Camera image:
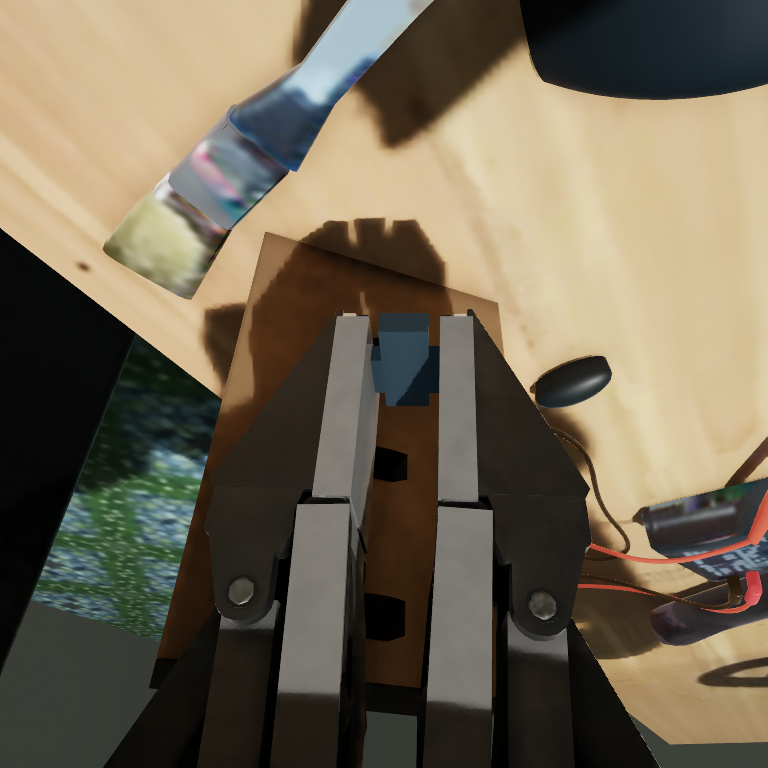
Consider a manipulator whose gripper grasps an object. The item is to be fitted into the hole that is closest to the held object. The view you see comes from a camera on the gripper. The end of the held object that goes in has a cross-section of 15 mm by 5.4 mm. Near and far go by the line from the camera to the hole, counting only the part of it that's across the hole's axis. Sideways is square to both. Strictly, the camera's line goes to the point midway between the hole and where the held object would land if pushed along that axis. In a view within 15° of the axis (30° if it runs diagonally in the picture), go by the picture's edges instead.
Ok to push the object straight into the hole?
Not yet. Swing the object's rear end 21 degrees right and 13 degrees away from the camera, pivoting on its leading end. Move the object 1.7 mm right. Then slide it straight in.
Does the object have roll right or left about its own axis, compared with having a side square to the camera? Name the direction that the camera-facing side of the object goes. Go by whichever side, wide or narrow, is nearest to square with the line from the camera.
left
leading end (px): (408, 396)
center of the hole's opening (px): (372, 461)
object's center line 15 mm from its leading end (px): (405, 351)
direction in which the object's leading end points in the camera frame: [0.07, 0.59, 0.80]
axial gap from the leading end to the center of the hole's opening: 28.3 mm
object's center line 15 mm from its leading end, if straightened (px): (437, 353)
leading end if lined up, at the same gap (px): (415, 399)
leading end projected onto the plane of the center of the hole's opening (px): (365, 458)
